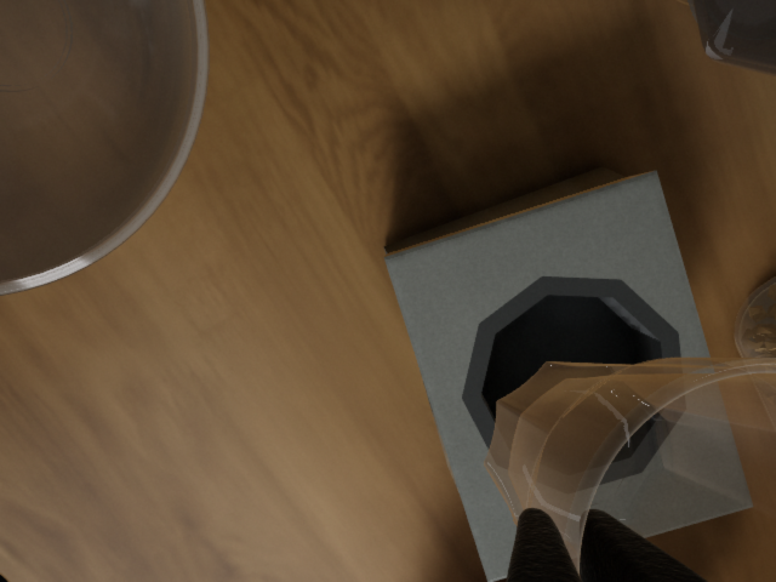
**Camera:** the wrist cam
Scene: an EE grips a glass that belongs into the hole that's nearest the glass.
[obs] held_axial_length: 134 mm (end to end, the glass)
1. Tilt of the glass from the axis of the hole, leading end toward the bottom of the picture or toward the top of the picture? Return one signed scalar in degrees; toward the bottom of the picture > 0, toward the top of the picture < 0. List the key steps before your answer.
Leading end at (573, 449)
50 mm back along its center line: (621, 478)
If it were straight, that would be at (608, 499)
The difference has a component of 20.1 px toward the top of the picture
At about 3.1 px/mm, that's 20.1 / 3.1 = 6.5 mm
Its tail end leans asin(6.5 / 50) = 7° that way, so its leading end points toward the bottom of the picture
Answer: 7
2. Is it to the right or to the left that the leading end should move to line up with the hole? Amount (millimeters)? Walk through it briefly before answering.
Leading end at (573, 449), hole at (574, 384)
Gap along the axis ≈ 20.2 mm
Pushed straight in, it lands at (562, 434)
Its miss has a component of 11.2 px to the left
Scale that way ≈ 2.46 px/mm
Offset = 11.2 / 2.46 = 4.6 mm
Answer: right, 4.6 mm
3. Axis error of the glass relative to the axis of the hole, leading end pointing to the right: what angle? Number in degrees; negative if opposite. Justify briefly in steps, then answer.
Leading end at (573, 449)
50 mm back along its center line: (621, 478)
If it were straight, that would be at (608, 499)
The difference has a component of 12.8 px to the right
At about 3.23 px/mm, that's 12.8 / 3.23 = 4.0 mm
Its tail end leans asin(4.0 / 50) = 5° that way, so its leading end points to the left
Answer: -5
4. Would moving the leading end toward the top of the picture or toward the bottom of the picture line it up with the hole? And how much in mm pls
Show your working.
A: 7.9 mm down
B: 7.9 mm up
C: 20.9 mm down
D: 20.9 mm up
Leading end at (573, 449), hole at (574, 384)
Gap along the axis ≈ 20.2 mm
Pushed straight in, it lands at (562, 434)
Its miss has a component of 50.0 px toward the bottom of the picture
Scale that way ≈ 2.39 px/mm
Offset = 50.0 / 2.39 = 20.9 mm
Answer: D
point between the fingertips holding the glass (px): (556, 531)
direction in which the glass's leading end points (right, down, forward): [-0.04, 0.04, 1.00]
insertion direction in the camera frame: [0.04, -0.09, 1.00]
